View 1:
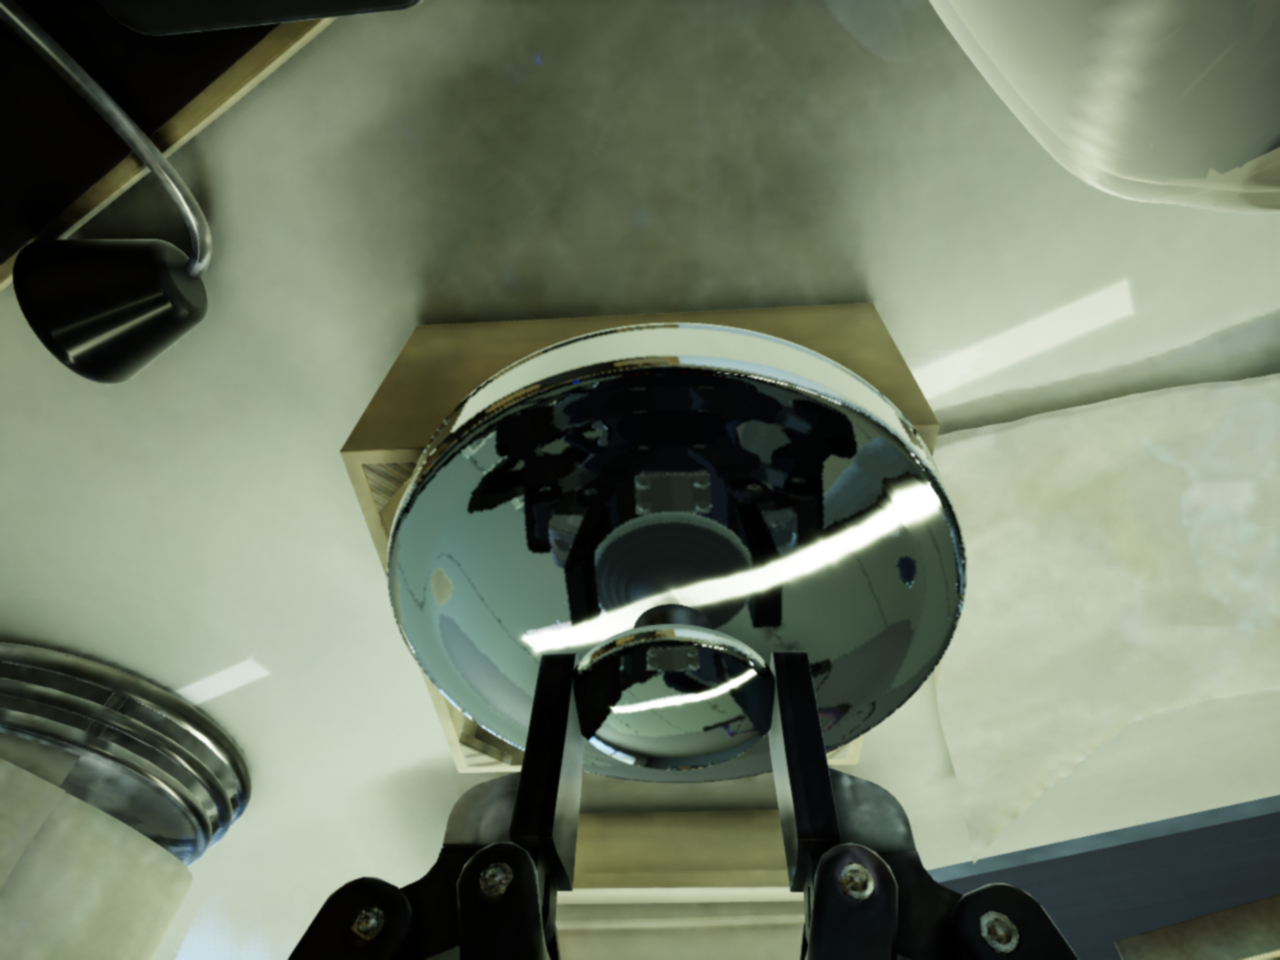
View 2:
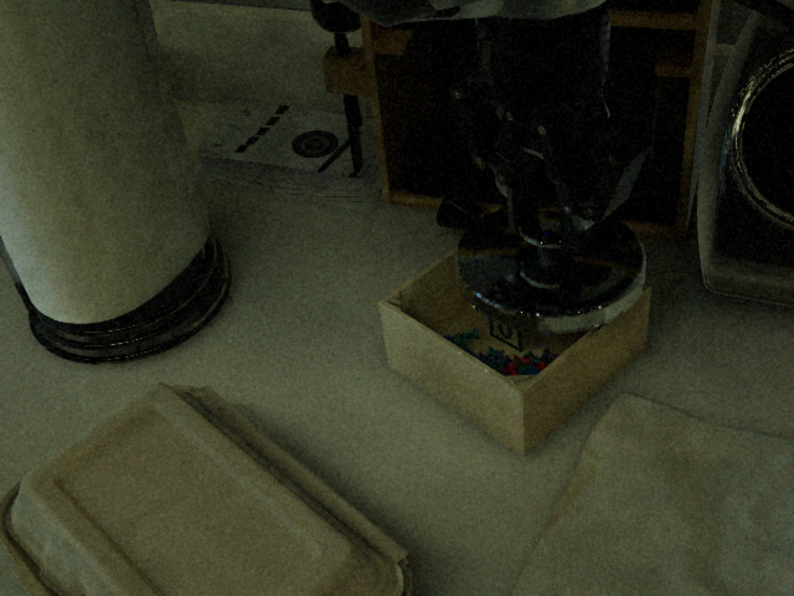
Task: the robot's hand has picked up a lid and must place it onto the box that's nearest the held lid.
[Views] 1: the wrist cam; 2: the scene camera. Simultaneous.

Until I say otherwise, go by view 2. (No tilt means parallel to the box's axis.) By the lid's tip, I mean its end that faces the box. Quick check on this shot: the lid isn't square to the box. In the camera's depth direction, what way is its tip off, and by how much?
Toward the camera, 3°
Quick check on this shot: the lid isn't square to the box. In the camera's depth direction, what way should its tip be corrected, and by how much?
Away from the camera, 3°
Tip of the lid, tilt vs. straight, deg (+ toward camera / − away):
3°
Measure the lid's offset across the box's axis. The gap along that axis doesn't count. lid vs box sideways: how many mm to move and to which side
24 mm, left
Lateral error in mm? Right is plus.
24 mm
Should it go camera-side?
Yes.
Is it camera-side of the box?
No.
